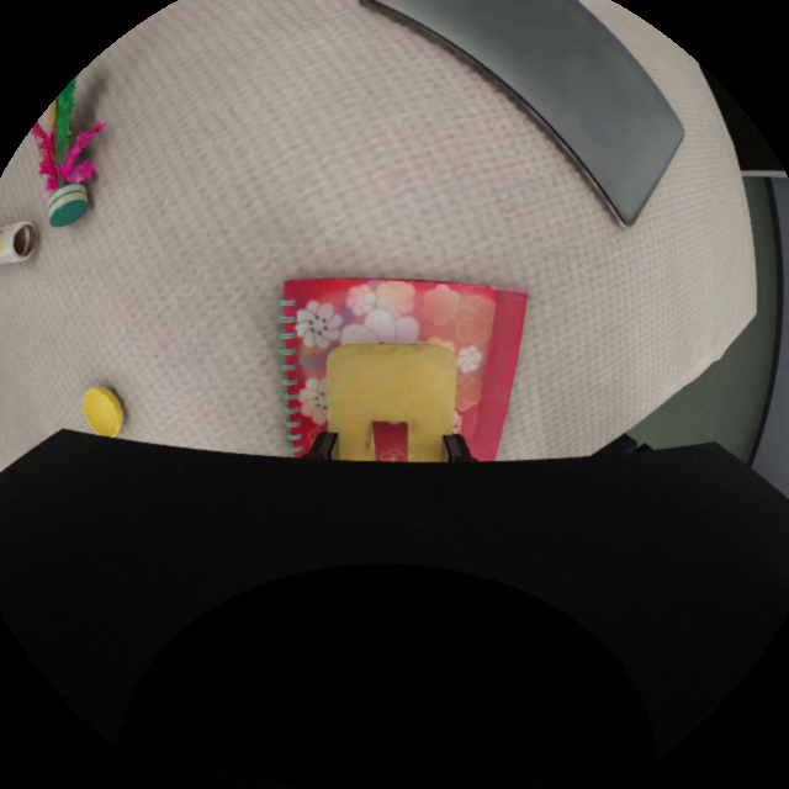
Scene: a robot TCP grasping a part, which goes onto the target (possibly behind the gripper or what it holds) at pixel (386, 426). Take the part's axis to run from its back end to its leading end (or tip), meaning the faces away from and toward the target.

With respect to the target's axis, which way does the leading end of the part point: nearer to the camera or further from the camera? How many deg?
12 deg further

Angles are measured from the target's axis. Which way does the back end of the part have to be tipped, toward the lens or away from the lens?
Away from the lens

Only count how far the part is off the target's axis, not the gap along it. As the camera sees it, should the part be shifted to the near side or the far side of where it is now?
the far side

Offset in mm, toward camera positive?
10.4 mm

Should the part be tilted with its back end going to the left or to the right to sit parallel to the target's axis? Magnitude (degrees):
5 deg right

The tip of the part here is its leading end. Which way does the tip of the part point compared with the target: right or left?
Right

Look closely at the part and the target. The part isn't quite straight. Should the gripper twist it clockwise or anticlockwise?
clockwise

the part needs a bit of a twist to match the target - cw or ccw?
cw

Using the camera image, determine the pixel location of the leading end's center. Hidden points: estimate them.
(391, 431)

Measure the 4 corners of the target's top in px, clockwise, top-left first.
(283, 278), (497, 289), (456, 519), (303, 525)

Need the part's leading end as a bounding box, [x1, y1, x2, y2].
[335, 343, 449, 504]

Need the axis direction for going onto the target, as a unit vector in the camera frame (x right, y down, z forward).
[-0.13, -0.38, 0.92]

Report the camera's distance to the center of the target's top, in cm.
23.0 cm

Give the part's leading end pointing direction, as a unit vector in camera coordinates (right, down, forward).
[0.00, -0.21, 0.98]

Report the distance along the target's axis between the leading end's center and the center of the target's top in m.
0.0264 m

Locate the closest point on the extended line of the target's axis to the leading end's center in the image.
(391, 445)

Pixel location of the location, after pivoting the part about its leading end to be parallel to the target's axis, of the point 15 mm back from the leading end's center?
(394, 443)

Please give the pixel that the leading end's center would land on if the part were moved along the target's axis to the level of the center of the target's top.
(386, 413)
